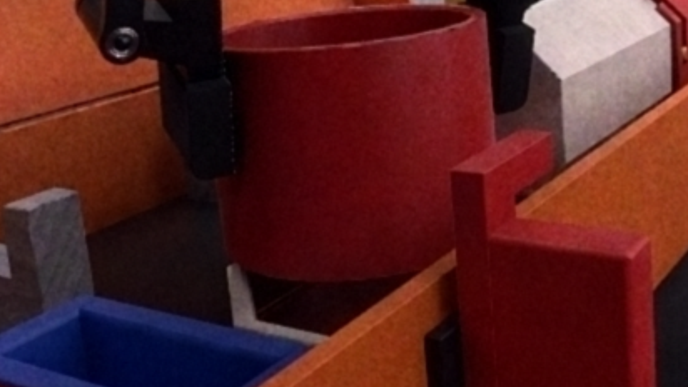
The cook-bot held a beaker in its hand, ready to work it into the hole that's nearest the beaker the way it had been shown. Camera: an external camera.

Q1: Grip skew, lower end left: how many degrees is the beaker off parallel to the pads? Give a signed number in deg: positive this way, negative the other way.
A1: 0
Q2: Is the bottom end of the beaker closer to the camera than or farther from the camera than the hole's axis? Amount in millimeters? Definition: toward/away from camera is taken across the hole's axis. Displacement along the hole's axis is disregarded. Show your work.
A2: Lower end at [363, 227], hole at [405, 265]
Gap along the axis ≈ 3.0 mm
Pushed straight in, it lands at [365, 241]
Its miss has a component of 27.0 px farther from the camera
Scale that way ≈ 1.84 px/mm
Offset = 27.0 / 1.84 = 14.7 mm
Final answer: Farther, 14.7 mm
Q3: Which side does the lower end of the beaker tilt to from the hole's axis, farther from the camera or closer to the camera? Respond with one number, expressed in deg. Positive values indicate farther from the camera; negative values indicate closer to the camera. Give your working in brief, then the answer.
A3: If it were straight, the beaker would be seen about 71° from end-on
It's seen about 71° from end-on
Its upper end leans 71 - 71 = 0°
Final answer: 0
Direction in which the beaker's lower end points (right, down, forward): [0.09, 0.97, 0.21]
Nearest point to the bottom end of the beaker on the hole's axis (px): [404, 250]
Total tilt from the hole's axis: 1 degree
